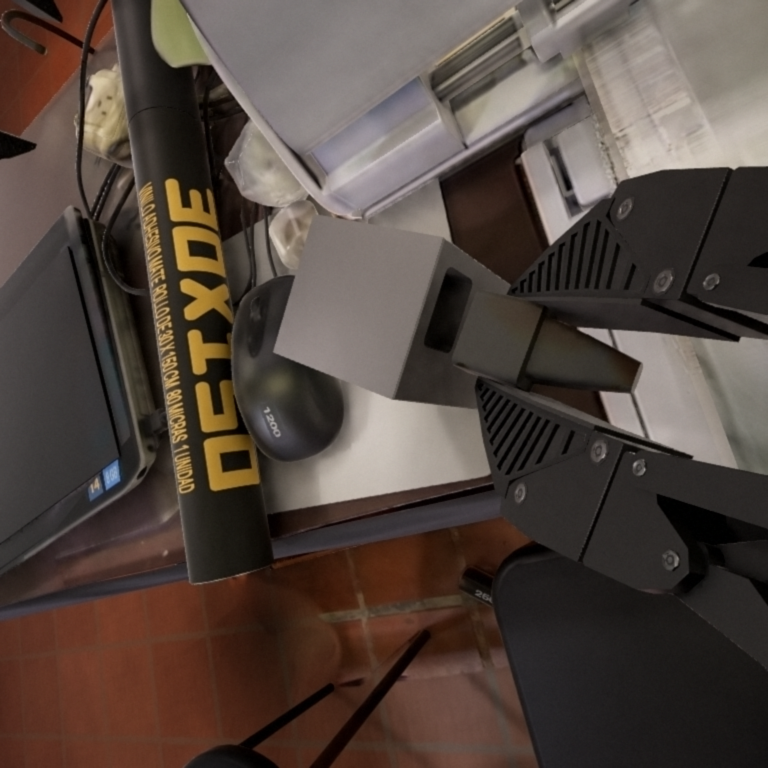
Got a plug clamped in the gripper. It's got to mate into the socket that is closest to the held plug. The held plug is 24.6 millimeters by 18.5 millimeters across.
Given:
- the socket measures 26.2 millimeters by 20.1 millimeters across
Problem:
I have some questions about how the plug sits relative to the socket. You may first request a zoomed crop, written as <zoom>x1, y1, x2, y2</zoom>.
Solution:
<zoom>360, 130, 740, 510</zoom>
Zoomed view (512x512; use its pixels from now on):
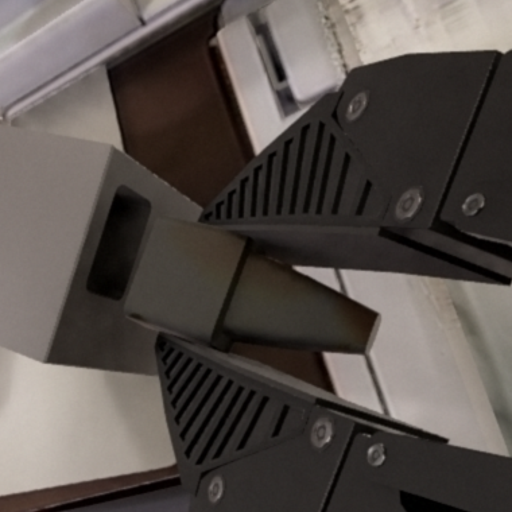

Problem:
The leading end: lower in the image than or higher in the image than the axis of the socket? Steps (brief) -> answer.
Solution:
Leading end at (153, 272), socket at (120, 245)
Gap along the axis ≈ 10.8 mm
Pushed straight in, it lands at (114, 261)
Its miss has a component of 16.8 px down in the image
Scale that way ≈ 4.19 px/mm
Offset = 16.8 / 4.19 = 4.0 mm
Final answer: Lower

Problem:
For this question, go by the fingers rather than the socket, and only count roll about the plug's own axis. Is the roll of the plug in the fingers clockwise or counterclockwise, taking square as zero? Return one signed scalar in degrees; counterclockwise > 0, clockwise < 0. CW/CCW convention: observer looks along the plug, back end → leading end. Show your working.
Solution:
Across its leading end, its midline runs from (135, 321) to (172, 222)
Square in the fingers, that would run from (137, 322) to (170, 221)
So it's rolled about 5° clockwise
Final answer: -5

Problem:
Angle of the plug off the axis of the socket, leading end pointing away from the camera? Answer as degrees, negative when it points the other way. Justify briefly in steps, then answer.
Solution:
If it were straight, the plug would be seen about 65° from end-on
It's seen about 67° from end-on
Its back end leans 67 - 65 = 2° away from the camera, so its leading end points toward the camera
Final answer: -2

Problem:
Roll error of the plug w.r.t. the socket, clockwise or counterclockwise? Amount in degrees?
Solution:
Clockwise, 5 degrees

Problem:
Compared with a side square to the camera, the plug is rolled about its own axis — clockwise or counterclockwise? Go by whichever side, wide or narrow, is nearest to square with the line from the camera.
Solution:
Clockwise
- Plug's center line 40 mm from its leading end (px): (328, 321)
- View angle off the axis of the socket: 62 degrees
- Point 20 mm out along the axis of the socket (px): (195, 265)
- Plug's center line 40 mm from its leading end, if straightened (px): (326, 321)
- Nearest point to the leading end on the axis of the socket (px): (159, 256)
